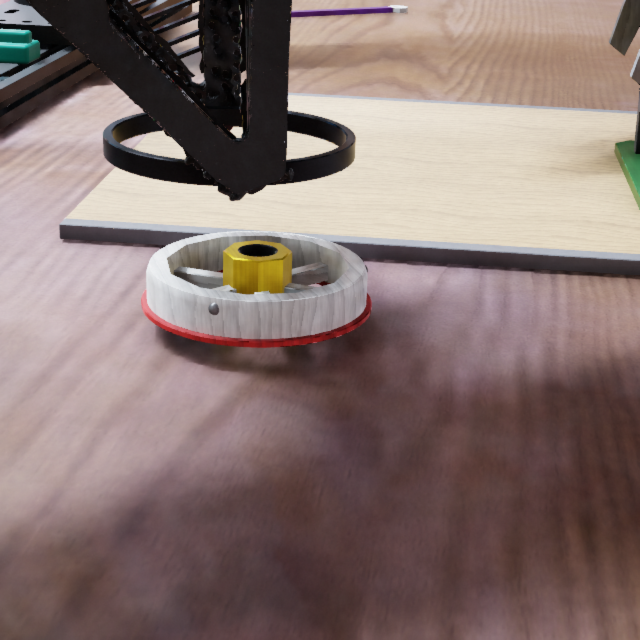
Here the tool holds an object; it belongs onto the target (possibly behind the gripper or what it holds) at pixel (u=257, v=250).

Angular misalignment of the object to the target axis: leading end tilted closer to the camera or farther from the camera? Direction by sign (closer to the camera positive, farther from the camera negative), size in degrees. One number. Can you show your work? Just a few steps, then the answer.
Leading end at (230, 153)
10 mm back along its center line: (230, 118)
If it were straight, that would be at (230, 118)
The difference has a component of 0.0 px farther from the camera
At about 0.78 px/mm, that's 0.0 / 0.78 = 0.0 mm
Its top leans asin(0.0 / 10) = 0° that way
Answer: 0

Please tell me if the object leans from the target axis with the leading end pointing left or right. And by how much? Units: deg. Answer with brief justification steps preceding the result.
Leading end at (230, 153)
10 mm back along its center line: (230, 118)
If it were straight, that would be at (230, 118)
The difference has a component of 0.1 px left
At about 3.52 px/mm, that's 0.1 / 3.52 = 0.0 mm
Its top leans asin(0.0 / 10) = 0° that way
Answer: 0°

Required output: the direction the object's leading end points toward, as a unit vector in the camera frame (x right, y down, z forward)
[-0.03, 0.93, 0.36]

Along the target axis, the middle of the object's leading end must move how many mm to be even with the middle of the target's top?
29.7 mm

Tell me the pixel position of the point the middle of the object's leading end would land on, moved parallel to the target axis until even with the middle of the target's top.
(229, 251)

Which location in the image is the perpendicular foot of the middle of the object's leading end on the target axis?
(258, 152)

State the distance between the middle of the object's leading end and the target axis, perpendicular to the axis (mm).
8.4
